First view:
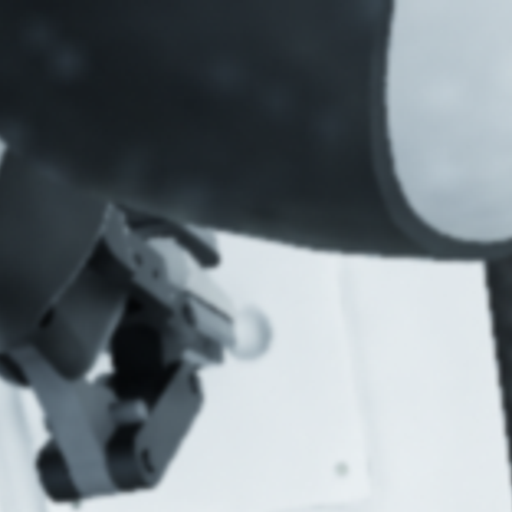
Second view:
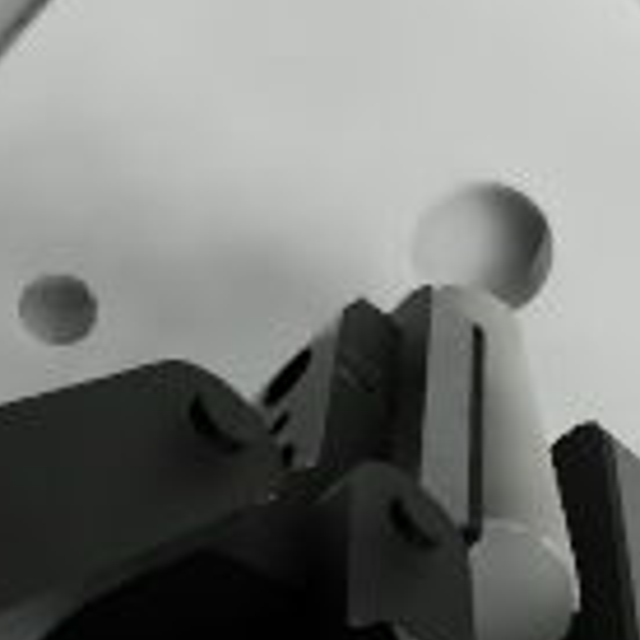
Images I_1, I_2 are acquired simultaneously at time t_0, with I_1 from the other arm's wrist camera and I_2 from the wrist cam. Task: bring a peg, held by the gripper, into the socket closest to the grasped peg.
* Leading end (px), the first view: (212, 316)
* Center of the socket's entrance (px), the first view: (244, 331)
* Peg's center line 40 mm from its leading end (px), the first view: (172, 278)
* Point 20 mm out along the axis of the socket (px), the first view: (229, 315)
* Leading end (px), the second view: (451, 352)
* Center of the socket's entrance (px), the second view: (478, 253)
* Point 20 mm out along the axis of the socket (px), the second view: (495, 325)
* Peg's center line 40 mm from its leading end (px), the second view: (478, 547)
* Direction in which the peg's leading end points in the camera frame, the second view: [-0.03, -0.42, 0.91]
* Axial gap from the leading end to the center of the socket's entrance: 18.3 mm
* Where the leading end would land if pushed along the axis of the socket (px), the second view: (439, 284)
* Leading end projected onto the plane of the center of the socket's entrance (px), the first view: (226, 330)
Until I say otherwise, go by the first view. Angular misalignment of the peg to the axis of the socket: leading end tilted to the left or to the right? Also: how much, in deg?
Right, 1 degree
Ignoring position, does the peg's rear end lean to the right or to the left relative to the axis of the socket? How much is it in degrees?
Left, 1 degree
